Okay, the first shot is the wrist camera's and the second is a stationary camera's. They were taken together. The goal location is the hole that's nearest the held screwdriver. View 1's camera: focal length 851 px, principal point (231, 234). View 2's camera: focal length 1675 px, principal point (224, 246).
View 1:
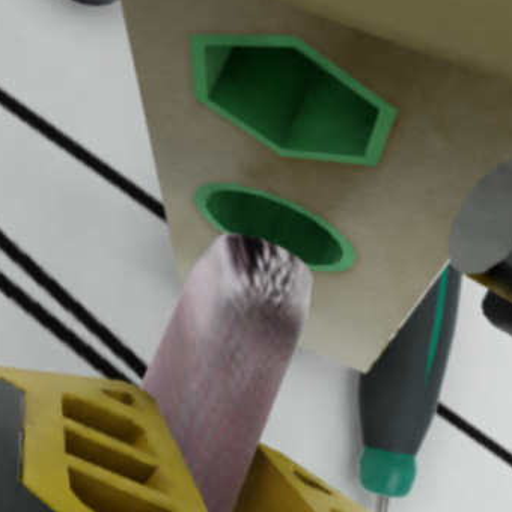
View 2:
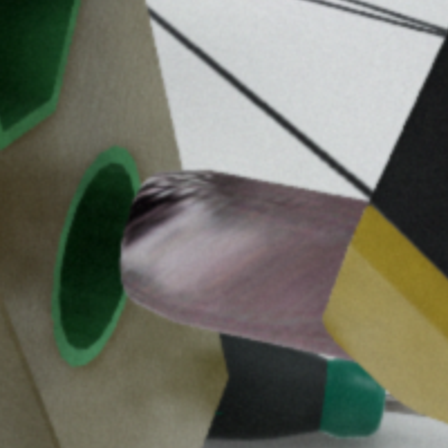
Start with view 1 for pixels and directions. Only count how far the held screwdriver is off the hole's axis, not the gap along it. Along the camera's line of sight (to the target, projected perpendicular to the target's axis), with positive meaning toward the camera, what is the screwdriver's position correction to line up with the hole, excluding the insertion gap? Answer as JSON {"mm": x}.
{"mm": -5.1}

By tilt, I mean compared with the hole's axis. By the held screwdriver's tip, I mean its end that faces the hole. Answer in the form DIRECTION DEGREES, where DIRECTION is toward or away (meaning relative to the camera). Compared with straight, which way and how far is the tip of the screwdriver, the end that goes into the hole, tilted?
toward 2

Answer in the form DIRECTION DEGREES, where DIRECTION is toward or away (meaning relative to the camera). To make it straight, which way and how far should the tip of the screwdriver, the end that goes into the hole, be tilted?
away 2
